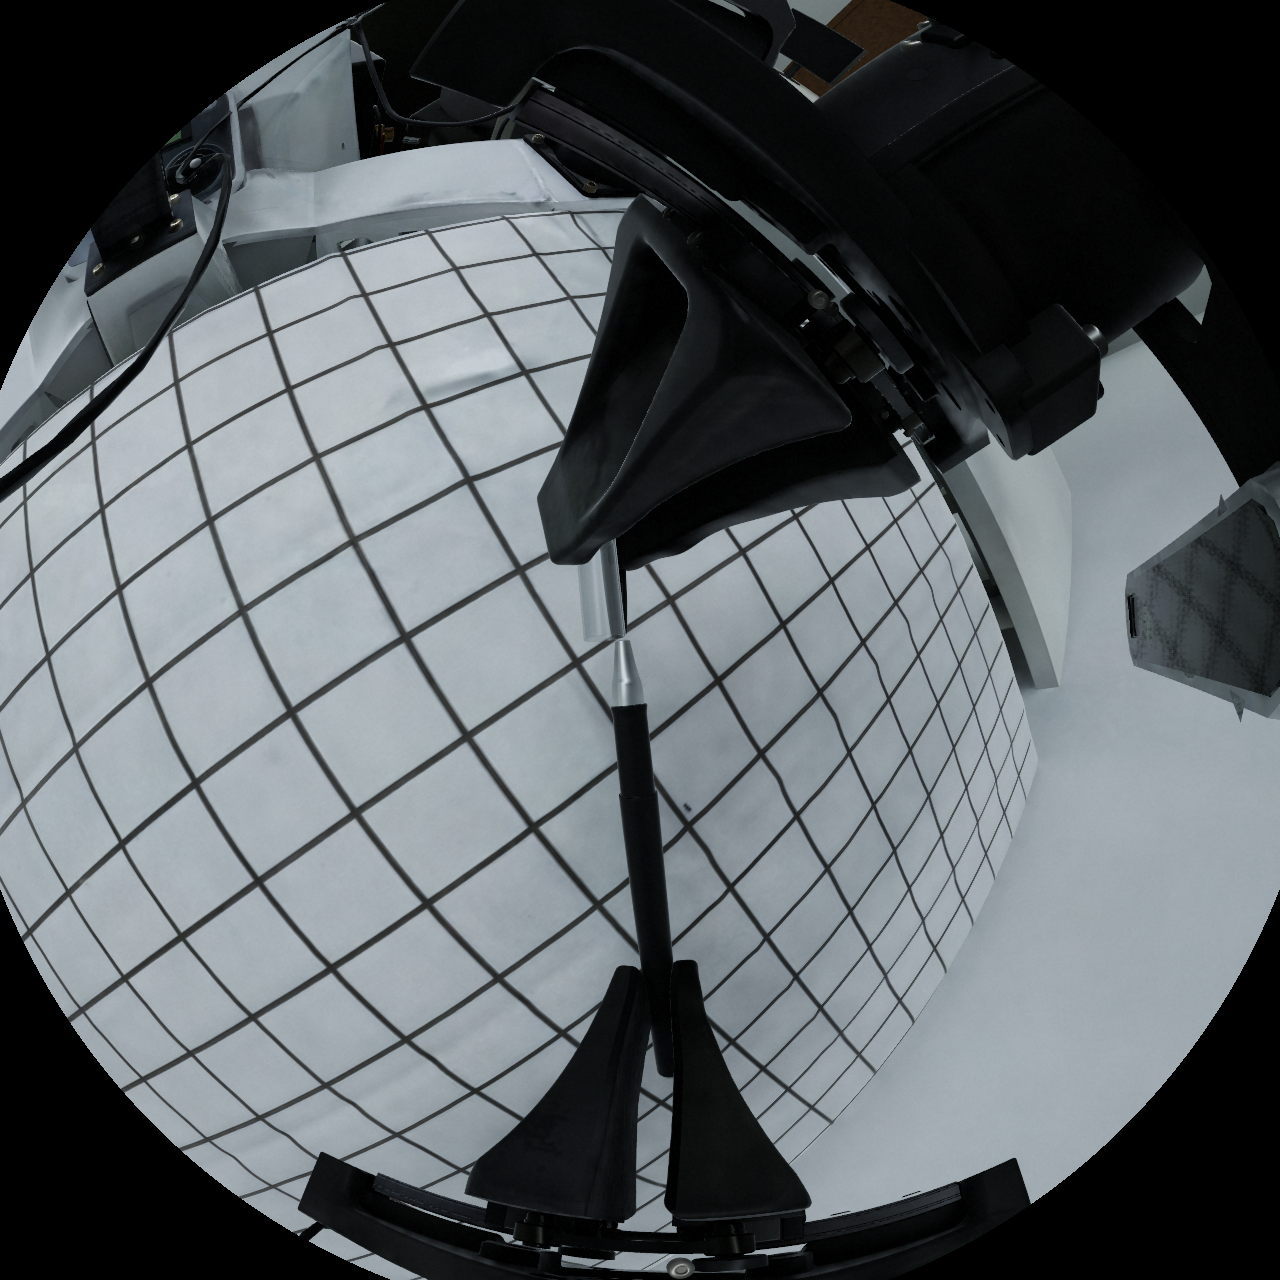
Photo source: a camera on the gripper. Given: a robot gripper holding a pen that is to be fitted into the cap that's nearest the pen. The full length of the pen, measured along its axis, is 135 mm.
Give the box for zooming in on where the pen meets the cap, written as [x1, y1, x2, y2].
[550, 600, 700, 750]
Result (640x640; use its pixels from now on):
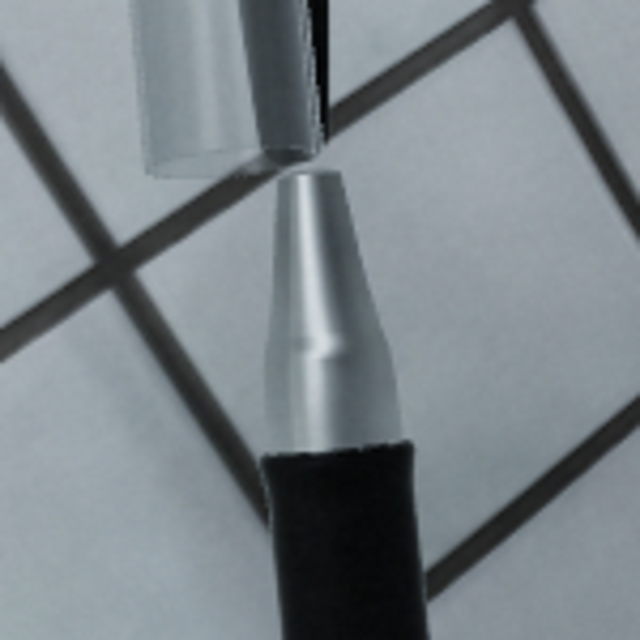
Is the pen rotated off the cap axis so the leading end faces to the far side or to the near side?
Near side
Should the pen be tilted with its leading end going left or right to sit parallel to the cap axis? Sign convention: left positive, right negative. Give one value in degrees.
0
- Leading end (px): (308, 170)
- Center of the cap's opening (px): (233, 164)
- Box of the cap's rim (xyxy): [150, 148, 316, 178]
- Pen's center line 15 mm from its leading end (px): (335, 442)
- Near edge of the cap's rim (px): (230, 151)
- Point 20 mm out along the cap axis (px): (272, 535)
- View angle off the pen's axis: 86°
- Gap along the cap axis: 0.5 mm
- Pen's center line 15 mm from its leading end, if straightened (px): (337, 442)
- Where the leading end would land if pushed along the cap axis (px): (307, 162)
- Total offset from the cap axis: 4.6 mm
